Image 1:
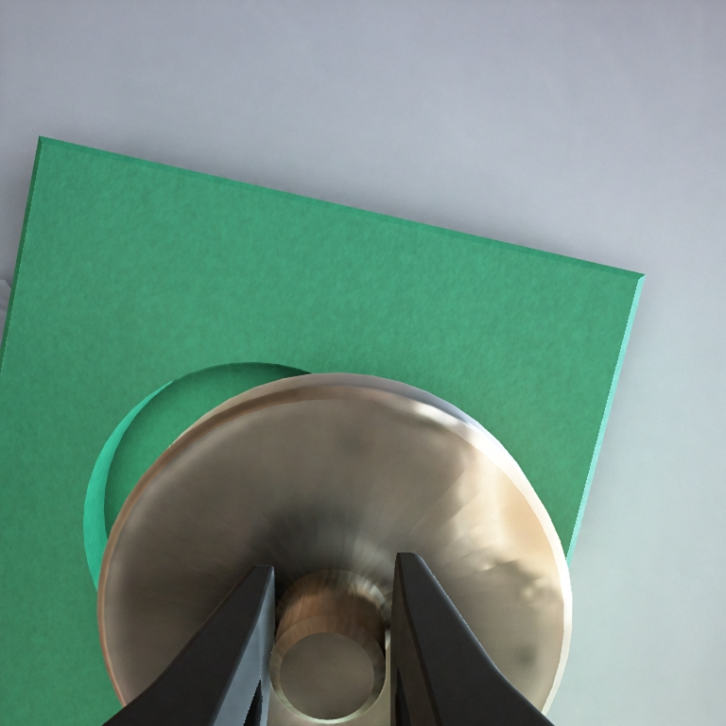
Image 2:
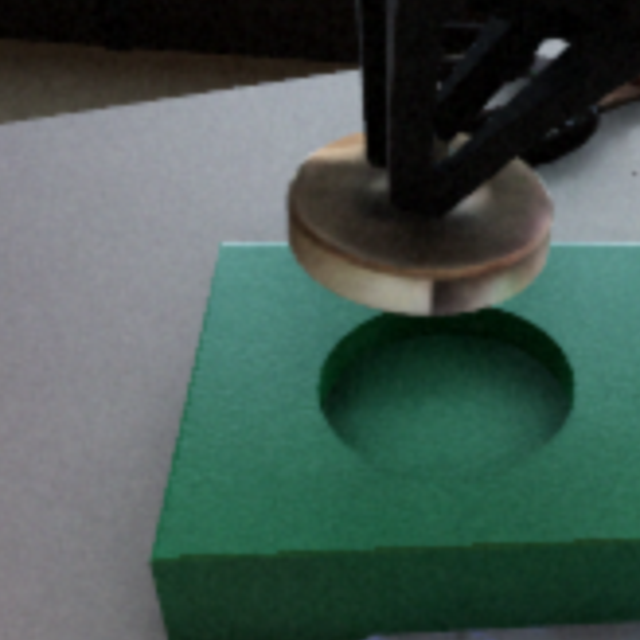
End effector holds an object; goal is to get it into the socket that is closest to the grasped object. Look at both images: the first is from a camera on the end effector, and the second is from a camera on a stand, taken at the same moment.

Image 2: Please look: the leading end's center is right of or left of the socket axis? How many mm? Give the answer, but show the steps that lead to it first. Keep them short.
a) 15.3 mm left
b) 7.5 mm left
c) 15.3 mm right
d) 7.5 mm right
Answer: Leading end at [420, 236], socket at [448, 381]
Gap along the axis ≈ 37.0 mm
Pushed straight in, it lands at [421, 339]
Its miss has a component of 26.7 px left
Scale that way ≈ 3.58 px/mm
Offset = 26.7 / 3.58 = 7.5 mm
So: b
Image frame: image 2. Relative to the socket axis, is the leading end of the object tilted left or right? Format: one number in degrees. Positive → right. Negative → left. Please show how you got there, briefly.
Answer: Leading end at [420, 236]
10 mm back along its center line: [422, 205]
If it were straight, that would be at [420, 205]
The difference has a component of 2.4 px right
At about 3.85 px/mm, that's 2.4 / 3.85 = 0.6 mm
Its tail end leans asin(0.6 / 10) = 3° that way, so its leading end points left
So: -3
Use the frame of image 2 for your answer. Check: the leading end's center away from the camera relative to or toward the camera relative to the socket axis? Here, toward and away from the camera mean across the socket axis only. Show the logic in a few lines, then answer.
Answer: Image 2: leading end at [420, 236], socket at [448, 381]
Image 1: leading end at [337, 582], socket at [252, 531]
Let g be the gap along the axis, d the offset away from image 2's camera, and s the offset to the right in image 2
s ≈ -7.5 mm
In image 2 it looks 39.0 mm out along the axis: 0.73 g + 0.68 d + 0.01 s = 39.0
In image 1 it looks 15.8 mm across the axis (right is positive): 0.98 d + 0.21 s = 15.8
Solving: g = 37.0 mm, d = 17.7 mm
So: Away
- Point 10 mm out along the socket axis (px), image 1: [245, 547]
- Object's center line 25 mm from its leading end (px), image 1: [328, 666]
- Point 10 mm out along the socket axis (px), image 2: [448, 354]
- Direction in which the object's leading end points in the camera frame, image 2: [-0.15, 0.78, 0.61]
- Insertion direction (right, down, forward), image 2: [-0.09, 0.78, 0.62]
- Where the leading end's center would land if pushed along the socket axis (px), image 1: [344, 516]
